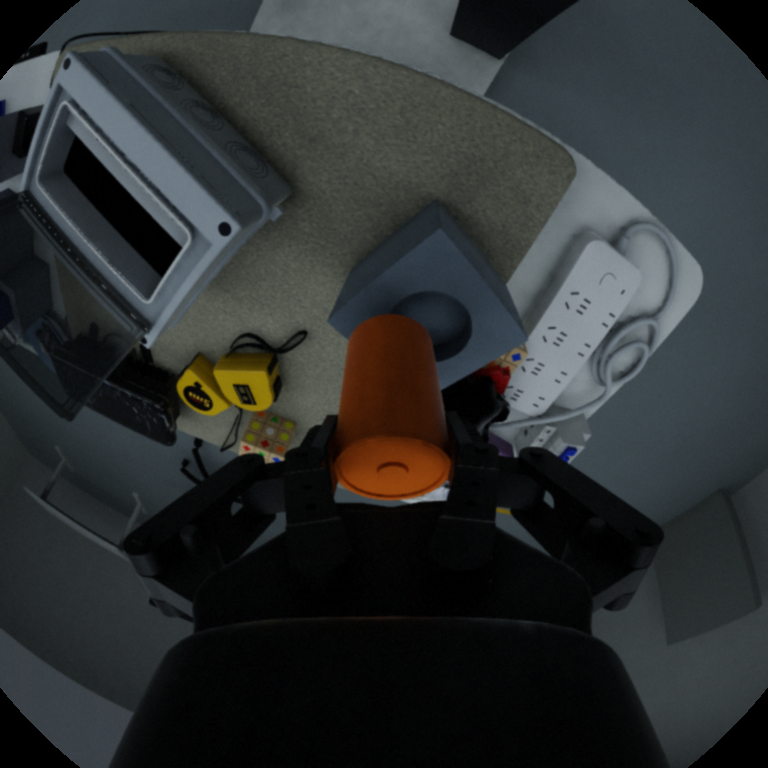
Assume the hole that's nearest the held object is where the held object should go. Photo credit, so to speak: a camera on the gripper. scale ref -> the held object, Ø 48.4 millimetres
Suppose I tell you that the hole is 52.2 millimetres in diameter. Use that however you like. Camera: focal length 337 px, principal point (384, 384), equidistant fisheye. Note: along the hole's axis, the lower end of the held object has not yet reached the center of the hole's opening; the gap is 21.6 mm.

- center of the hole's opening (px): (429, 329)
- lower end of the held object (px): (390, 350)
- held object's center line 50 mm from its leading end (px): (391, 416)
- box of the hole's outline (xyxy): [387, 292, 472, 362]
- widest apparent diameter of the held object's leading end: 85 px
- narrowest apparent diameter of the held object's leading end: 68 px
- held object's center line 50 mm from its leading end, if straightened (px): (379, 416)
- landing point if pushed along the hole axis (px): (393, 329)
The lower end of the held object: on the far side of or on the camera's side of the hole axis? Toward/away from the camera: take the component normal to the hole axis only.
far side
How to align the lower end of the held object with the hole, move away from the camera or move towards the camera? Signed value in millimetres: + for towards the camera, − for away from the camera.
+1.9
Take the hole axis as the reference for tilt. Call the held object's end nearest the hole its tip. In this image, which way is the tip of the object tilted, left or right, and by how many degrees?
Left, 6.1 degrees
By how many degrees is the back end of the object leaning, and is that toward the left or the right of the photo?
6.1°, toward the right.
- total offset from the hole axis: 22.3 mm
